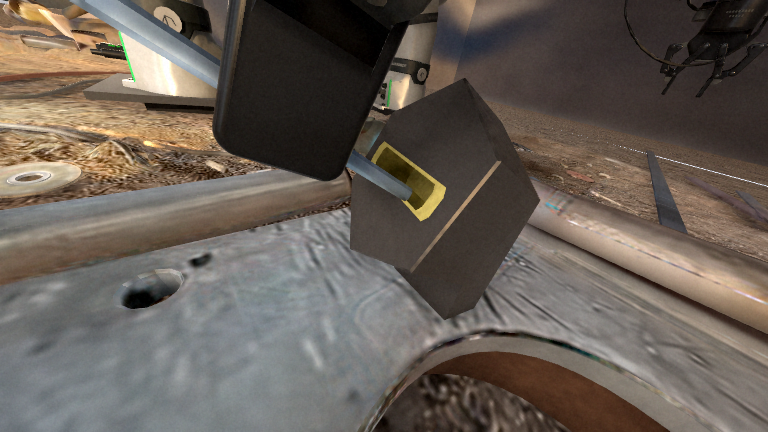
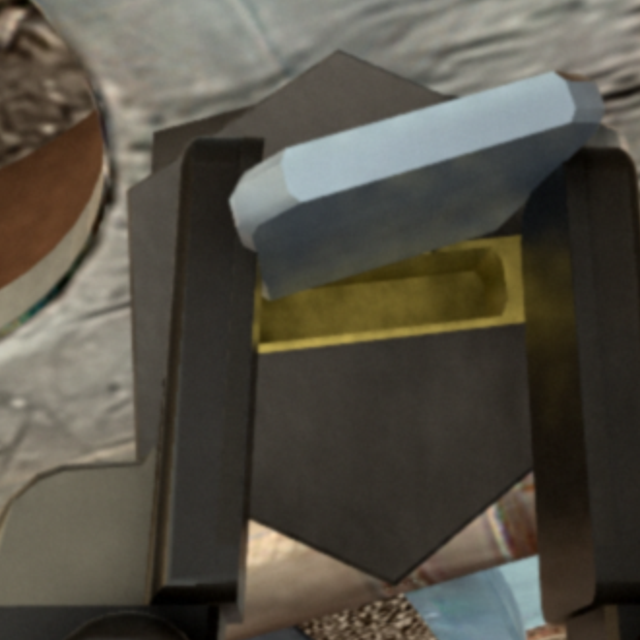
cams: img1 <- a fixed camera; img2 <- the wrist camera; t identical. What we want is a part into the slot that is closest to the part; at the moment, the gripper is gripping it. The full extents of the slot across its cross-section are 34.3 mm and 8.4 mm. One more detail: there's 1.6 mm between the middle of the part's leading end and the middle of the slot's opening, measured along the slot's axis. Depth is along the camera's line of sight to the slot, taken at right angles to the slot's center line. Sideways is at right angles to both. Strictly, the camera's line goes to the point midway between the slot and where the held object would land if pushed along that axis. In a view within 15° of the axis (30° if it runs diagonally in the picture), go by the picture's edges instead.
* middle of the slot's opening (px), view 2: (364, 295)
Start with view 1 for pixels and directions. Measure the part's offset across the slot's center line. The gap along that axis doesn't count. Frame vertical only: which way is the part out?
Toward the bottom
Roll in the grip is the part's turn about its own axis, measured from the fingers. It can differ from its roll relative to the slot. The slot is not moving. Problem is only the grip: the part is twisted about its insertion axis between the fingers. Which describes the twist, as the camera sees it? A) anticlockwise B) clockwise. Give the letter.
A
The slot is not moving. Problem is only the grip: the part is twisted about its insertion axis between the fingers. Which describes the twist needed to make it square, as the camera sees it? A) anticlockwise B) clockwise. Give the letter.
B
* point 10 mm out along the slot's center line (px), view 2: (368, 281)
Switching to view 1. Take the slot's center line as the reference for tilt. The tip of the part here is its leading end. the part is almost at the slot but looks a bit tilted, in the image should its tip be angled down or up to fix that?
its tip should be angled up.
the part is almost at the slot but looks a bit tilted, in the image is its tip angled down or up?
its tip is angled down.
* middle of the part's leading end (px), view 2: (380, 249)
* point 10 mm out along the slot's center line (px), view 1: (374, 159)
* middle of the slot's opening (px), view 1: (399, 173)
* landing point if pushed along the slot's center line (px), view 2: (379, 251)
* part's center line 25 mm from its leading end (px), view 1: (314, 138)
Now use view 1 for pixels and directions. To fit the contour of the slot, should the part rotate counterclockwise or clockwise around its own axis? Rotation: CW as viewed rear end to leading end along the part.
clockwise
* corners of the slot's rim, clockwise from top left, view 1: (385, 145), (437, 186), (417, 212), (373, 165)
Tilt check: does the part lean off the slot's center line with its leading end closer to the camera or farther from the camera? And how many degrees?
1 degree farther
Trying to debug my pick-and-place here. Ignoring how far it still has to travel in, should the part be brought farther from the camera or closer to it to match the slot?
Closer
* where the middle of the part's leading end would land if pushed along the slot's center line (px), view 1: (387, 183)
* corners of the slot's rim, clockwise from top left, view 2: (217, 276), (500, 245), (510, 315), (221, 348)
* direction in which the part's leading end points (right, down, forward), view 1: [0.71, 0.35, 0.60]
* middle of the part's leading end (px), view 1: (383, 181)
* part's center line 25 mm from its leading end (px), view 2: (394, 217)
